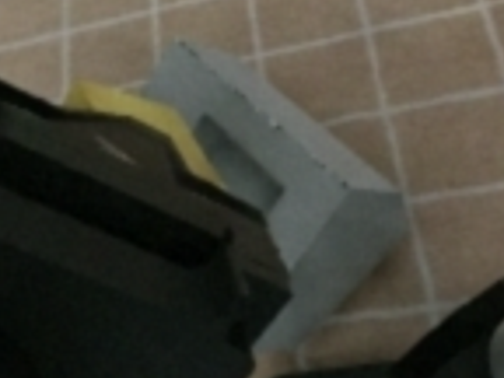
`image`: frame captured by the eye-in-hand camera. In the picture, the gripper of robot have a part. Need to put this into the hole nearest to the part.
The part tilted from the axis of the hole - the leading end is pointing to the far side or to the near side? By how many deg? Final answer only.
near side, 11.2°

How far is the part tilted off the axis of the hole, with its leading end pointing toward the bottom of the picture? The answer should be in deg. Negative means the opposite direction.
9.7

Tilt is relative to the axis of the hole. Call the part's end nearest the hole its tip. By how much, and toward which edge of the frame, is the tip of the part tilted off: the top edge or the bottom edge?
9.7° toward the bottom edge

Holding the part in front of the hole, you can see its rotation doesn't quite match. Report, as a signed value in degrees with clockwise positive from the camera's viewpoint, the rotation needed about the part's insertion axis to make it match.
-3.3 degrees

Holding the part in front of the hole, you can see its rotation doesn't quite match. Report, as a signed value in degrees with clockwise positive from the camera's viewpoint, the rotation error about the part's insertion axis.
+3.3 degrees

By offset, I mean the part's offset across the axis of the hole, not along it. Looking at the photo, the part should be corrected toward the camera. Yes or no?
No

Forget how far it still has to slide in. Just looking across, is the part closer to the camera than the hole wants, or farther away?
closer
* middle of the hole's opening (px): (210, 198)
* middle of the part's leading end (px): (164, 193)
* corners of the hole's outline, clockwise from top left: (204, 111), (288, 189), (217, 290), (143, 206)
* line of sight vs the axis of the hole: 35.9°
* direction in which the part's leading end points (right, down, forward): [0.74, 0.29, 0.61]
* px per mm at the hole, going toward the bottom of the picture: 3.2
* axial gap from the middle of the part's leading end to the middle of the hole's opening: 30 mm
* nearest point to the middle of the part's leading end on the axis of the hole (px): (147, 194)
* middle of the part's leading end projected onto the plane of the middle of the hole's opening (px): (227, 196)
